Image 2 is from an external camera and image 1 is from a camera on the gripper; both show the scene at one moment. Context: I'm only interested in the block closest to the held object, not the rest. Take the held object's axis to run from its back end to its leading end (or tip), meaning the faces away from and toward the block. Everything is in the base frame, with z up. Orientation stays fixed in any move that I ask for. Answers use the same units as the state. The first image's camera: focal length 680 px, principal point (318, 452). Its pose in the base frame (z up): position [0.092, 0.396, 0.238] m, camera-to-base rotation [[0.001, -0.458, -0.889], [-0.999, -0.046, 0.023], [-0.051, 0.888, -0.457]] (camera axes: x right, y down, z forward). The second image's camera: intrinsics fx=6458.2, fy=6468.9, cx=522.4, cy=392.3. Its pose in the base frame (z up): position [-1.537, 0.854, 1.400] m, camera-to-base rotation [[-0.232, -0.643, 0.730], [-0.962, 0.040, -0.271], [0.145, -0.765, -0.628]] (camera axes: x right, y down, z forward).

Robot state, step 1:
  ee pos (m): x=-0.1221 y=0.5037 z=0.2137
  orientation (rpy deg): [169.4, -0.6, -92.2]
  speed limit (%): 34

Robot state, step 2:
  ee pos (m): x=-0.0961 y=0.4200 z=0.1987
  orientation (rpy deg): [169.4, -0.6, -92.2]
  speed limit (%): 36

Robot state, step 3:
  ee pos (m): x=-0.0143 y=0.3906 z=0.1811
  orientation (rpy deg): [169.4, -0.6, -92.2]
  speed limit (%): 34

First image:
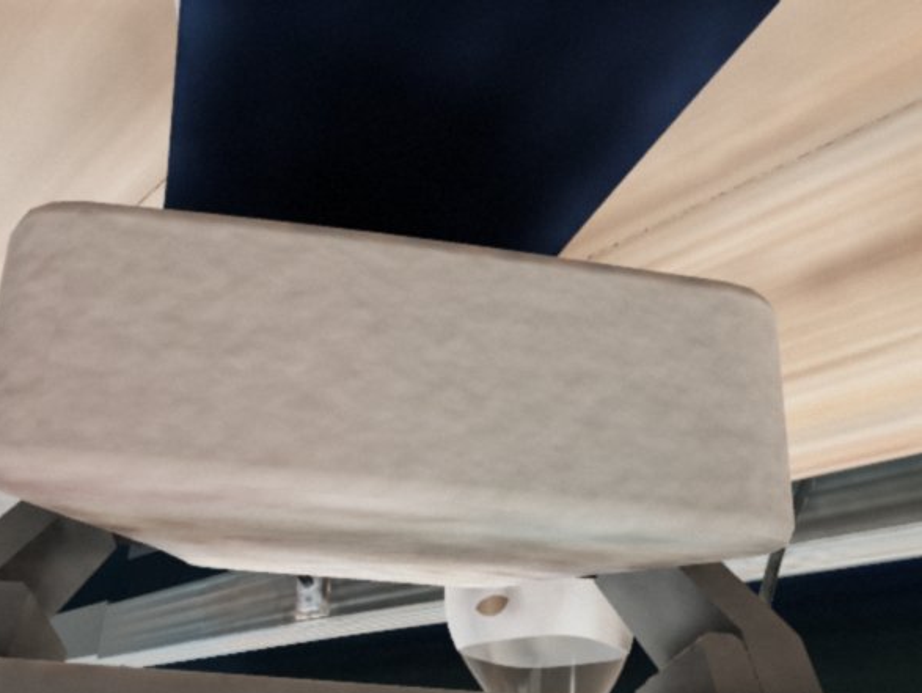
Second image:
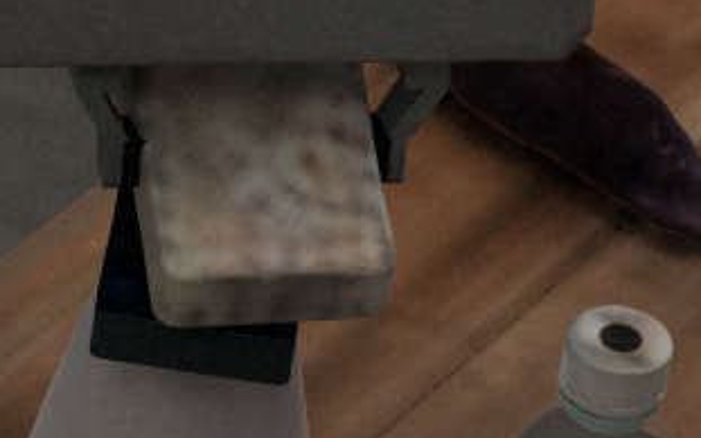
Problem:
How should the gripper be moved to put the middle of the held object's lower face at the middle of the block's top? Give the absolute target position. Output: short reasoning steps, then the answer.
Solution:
Now at x=-0.0143 y=0.3906 z=0.1811
Move by x=0.0172 y=0.0053 z=-0.0159
x: -0.0143 + 0.0172 = 0.0029
y: 0.3906 + 0.0053 = 0.3959
z: 0.1811 - 0.0159 = 0.1652
Answer: x=0.0029 y=0.3959 z=0.1652

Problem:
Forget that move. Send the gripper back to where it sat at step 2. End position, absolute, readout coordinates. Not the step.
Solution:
x=-0.0961 y=0.4200 z=0.1987
